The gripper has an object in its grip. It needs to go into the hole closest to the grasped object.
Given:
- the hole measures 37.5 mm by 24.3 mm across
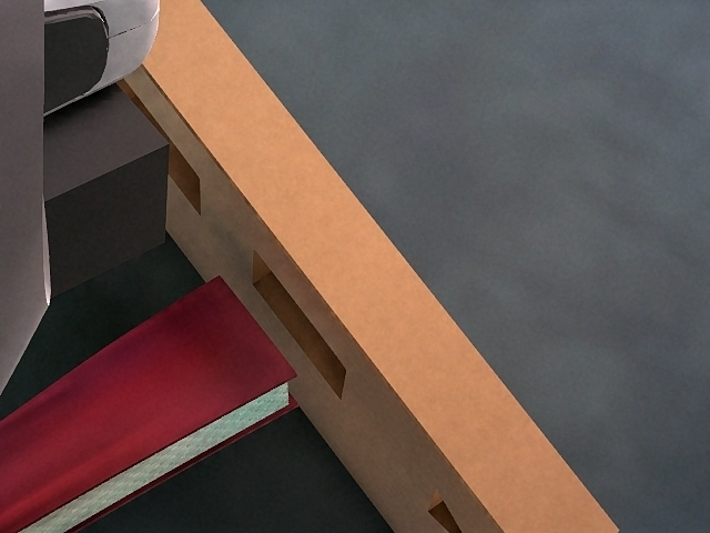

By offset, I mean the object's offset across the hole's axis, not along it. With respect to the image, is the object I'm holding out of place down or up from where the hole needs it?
up
